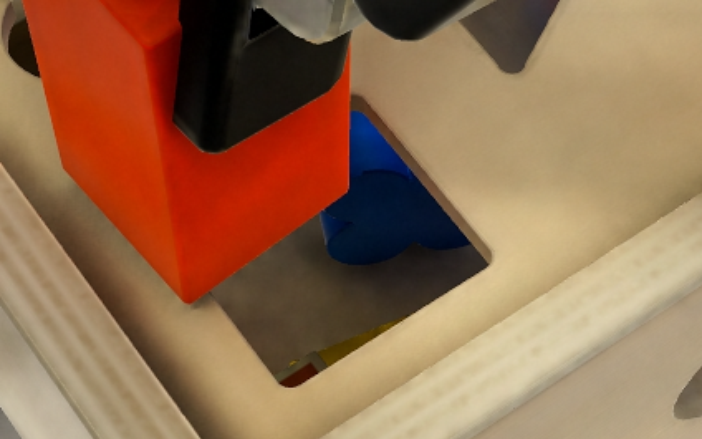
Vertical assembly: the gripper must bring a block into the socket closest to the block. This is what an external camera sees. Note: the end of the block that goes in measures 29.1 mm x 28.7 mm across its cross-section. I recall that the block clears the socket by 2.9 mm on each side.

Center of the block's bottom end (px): (206, 179)
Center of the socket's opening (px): (322, 234)
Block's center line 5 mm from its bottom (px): (204, 161)
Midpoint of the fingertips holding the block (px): (167, 20)
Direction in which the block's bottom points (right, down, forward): [-0.10, 0.44, 0.89]
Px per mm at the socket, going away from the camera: 6.2
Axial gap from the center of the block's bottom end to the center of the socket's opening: 1.3 mm
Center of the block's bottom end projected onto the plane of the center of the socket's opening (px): (207, 184)
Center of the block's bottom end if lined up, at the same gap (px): (322, 229)
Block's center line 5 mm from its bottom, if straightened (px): (202, 160)
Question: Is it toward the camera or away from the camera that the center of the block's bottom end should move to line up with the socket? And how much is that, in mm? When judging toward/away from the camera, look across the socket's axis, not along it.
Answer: Toward, 11.2 mm
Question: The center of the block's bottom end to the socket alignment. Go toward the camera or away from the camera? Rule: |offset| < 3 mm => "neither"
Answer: Toward
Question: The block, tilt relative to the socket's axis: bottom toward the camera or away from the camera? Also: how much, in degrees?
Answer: Away, 2°
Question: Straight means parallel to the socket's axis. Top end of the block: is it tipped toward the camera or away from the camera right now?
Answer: toward
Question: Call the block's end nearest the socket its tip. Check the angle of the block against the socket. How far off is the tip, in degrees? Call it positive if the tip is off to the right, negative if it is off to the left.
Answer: -3°
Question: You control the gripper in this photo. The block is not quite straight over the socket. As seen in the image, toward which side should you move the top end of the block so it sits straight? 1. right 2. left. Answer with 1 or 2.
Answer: 2
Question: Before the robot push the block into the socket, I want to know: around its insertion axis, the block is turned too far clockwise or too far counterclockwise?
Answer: Too far counterclockwise
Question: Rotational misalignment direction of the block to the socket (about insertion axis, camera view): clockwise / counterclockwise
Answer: counterclockwise
